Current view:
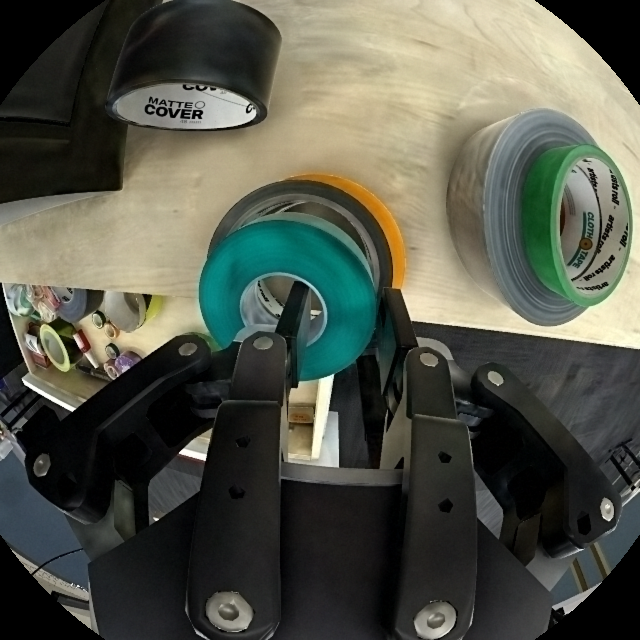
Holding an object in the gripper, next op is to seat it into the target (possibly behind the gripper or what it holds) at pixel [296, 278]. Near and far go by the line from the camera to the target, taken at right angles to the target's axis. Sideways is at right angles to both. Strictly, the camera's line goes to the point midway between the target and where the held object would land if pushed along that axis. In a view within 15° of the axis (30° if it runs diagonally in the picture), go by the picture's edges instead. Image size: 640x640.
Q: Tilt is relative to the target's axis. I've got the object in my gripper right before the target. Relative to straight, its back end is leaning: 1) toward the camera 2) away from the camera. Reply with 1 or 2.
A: 2
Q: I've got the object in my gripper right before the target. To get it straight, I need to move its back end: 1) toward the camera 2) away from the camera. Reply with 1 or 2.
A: 1
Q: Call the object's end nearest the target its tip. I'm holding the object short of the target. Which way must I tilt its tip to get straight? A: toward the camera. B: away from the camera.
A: B
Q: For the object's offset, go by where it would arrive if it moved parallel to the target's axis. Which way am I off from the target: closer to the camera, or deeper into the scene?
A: Deeper into the scene.
